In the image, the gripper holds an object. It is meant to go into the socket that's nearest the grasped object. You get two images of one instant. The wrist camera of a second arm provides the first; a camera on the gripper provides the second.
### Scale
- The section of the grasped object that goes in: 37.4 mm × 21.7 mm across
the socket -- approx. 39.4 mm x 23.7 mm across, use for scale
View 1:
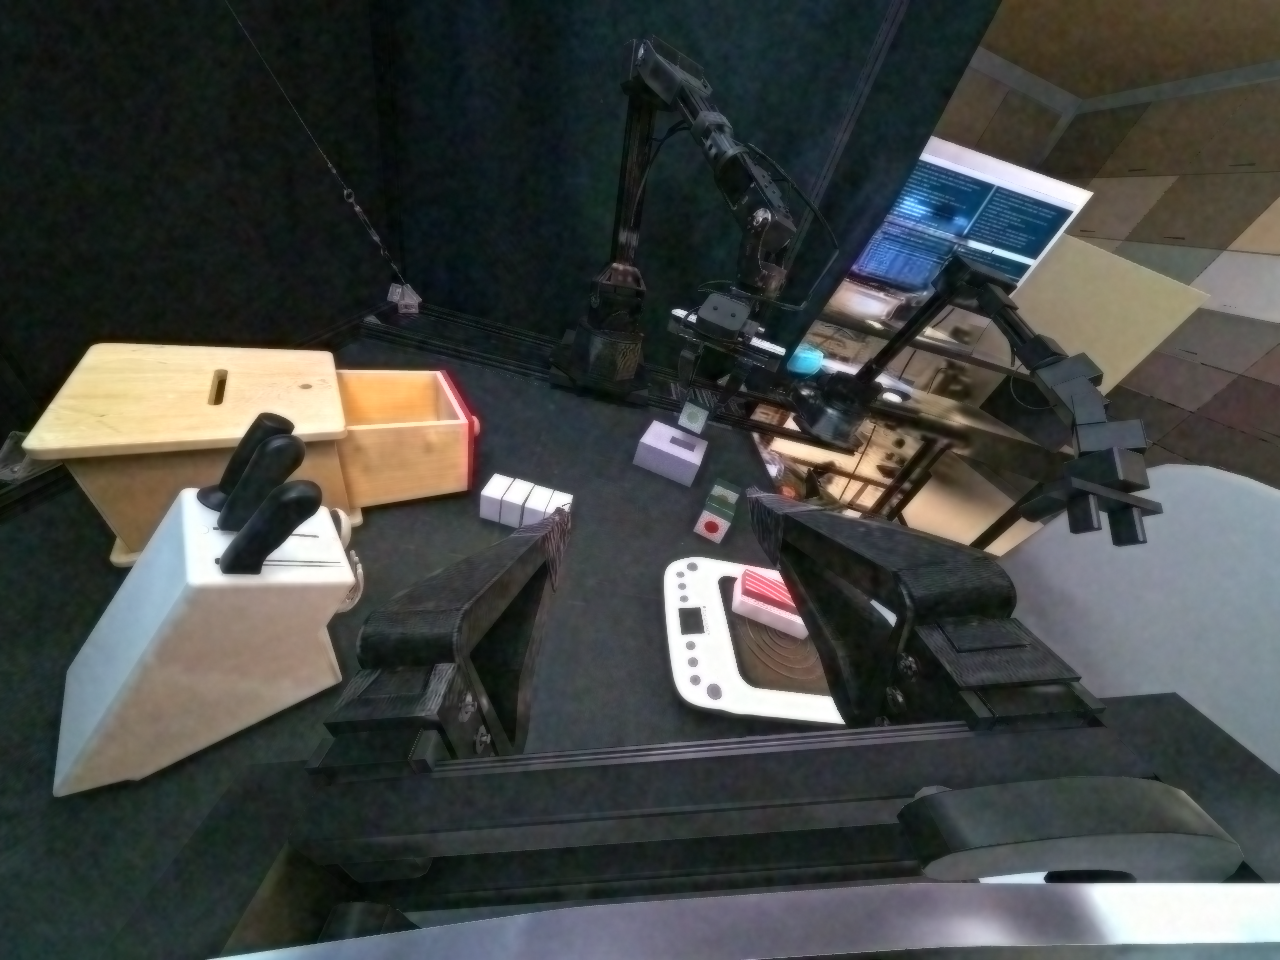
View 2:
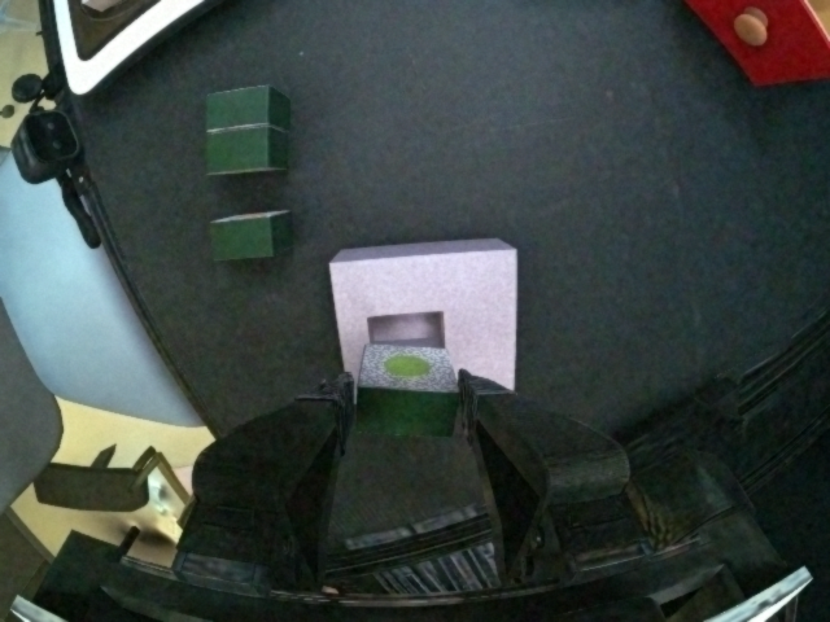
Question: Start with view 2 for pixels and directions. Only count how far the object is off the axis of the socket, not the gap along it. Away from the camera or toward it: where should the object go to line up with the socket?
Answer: Toward it

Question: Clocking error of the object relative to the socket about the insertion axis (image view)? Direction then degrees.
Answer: CW 8.9 deg

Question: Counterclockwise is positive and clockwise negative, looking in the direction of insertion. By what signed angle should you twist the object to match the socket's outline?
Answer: +8.9°

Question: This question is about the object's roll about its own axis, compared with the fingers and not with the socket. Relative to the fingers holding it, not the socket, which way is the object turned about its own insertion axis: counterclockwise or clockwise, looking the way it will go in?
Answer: Clockwise
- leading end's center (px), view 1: [690, 427]
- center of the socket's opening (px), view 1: [682, 443]
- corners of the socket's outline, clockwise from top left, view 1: [672, 435], [696, 445], [693, 452], [669, 442]
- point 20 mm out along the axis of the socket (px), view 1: [687, 432]
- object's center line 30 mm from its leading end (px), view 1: [697, 409]
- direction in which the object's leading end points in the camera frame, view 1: [-0.28, 0.79, 0.55]
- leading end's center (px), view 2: [404, 366]
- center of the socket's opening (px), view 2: [406, 335]
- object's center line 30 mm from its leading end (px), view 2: [405, 402]
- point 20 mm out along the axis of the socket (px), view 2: [407, 350]
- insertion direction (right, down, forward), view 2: [-0.03, -0.32, 0.95]
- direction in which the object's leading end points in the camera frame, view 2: [-0.04, -0.34, 0.94]
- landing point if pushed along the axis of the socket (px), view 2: [404, 341]
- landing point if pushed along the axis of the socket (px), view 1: [684, 443]
